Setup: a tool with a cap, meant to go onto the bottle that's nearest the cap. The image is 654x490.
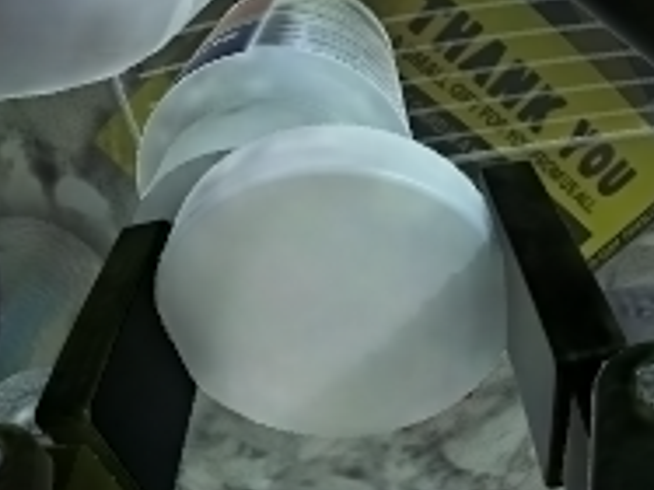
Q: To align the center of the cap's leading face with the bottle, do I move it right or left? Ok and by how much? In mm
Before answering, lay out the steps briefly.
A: Leading end at (335, 276), bottle at (259, 271)
Gap along the axis ≈ 4.5 mm
Pushed straight on, it lands at (336, 257)
Its miss has a component of 75.2 px right
Scale that way ≈ 6.81 px/mm
Offset = 75.2 / 6.81 = 11.0 mm
Answer: left, 11.0 mm
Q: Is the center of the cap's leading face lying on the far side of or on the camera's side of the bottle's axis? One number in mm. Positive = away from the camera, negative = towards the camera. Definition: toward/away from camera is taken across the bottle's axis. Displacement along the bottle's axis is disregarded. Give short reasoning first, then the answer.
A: Leading end at (335, 276), bottle at (259, 271)
Gap along the axis ≈ 4.5 mm
Pushed straight on, it lands at (336, 257)
Its miss has a component of 22.2 px towards the camera
Scale that way ≈ 5.4 px/mm
Offset = 22.2 / 5.4 = 4.1 mm
Answer: -4.1
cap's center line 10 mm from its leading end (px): (334, 325)
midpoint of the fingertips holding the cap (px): (332, 241)
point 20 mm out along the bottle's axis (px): (242, 370)
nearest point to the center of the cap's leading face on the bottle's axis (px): (255, 291)
